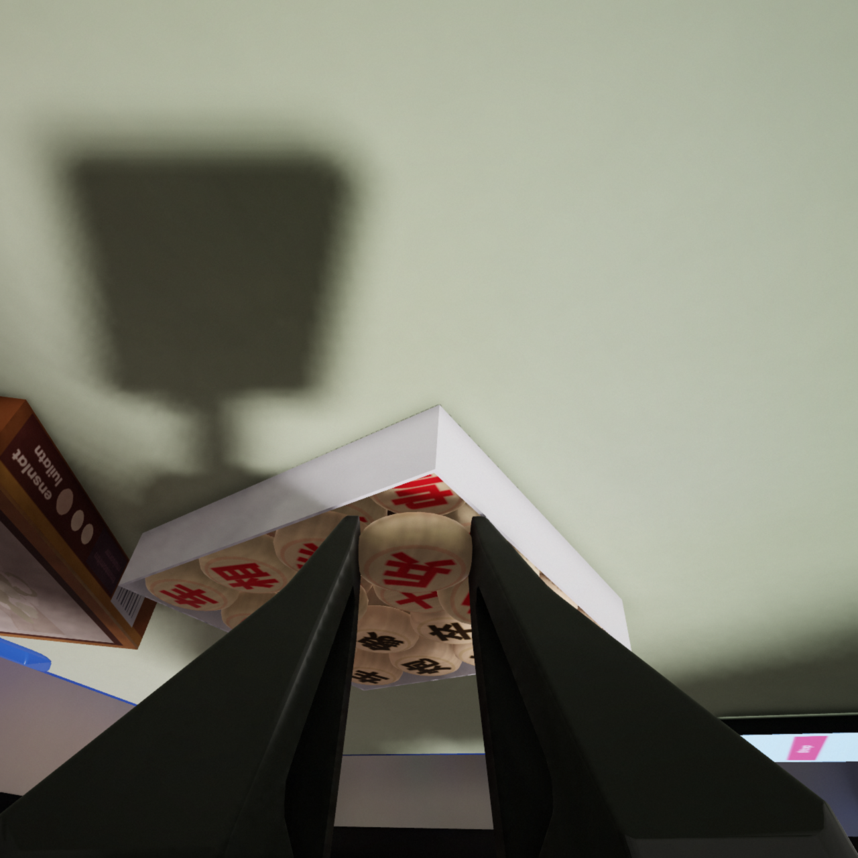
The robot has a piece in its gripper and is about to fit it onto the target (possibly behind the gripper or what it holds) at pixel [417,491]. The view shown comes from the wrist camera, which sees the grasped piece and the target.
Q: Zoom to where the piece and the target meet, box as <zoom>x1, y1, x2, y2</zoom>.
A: <zoom>320, 400, 540, 620</zoom>
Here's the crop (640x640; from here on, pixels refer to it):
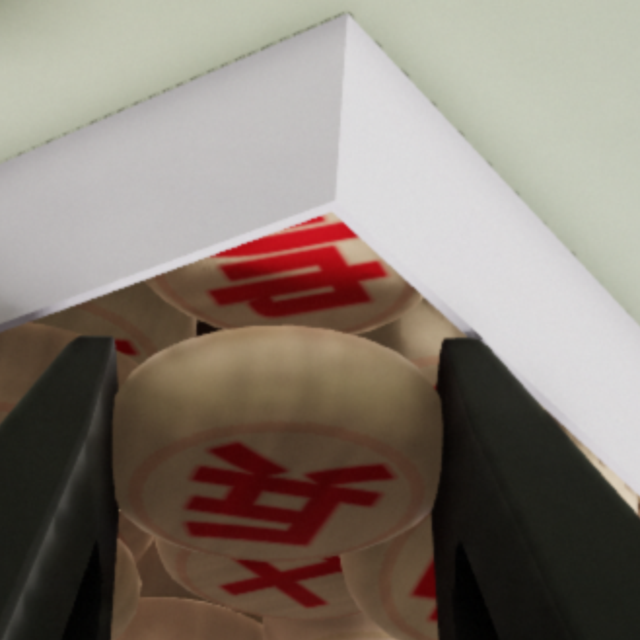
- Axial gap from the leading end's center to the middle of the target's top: 10 mm
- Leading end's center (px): (276, 402)
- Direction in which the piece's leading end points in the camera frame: [-0.02, -0.74, 0.67]
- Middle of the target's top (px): (283, 267)
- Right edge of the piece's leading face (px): (438, 405)
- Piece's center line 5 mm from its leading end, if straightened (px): (271, 461)
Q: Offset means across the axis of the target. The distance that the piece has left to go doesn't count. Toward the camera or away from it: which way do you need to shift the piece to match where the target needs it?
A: Toward
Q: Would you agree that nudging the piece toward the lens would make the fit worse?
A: No
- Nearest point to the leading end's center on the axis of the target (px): (274, 373)
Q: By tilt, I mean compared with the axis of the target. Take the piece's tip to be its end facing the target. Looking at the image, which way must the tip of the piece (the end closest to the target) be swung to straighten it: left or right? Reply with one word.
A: right
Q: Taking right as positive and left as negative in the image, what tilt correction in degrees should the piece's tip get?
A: 4°
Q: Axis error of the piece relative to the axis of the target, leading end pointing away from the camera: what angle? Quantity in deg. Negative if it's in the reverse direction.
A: 1
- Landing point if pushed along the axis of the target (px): (286, 297)
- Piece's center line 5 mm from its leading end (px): (276, 461)
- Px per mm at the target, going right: 12.6
